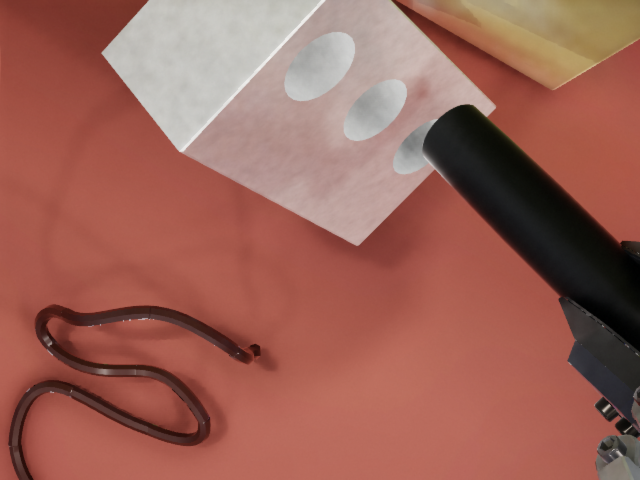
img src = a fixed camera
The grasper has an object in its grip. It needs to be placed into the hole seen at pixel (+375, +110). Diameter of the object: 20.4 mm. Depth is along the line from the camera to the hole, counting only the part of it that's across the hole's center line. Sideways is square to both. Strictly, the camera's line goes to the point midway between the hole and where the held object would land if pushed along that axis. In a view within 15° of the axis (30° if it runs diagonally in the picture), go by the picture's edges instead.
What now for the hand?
Shift the object 1.06 cm left and 0.62 cm toward the camera. Then push it straight in.
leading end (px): [448, 131]
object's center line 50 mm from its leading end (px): [573, 252]
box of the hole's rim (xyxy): [343, 79, 406, 140]
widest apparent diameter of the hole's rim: 79 px
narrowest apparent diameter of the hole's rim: 41 px
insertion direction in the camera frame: [-0.56, -0.68, 0.48]
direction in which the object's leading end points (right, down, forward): [-0.58, -0.66, 0.47]
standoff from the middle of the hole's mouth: 1.72 cm
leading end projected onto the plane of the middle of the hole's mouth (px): [410, 92]
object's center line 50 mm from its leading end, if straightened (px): [569, 255]
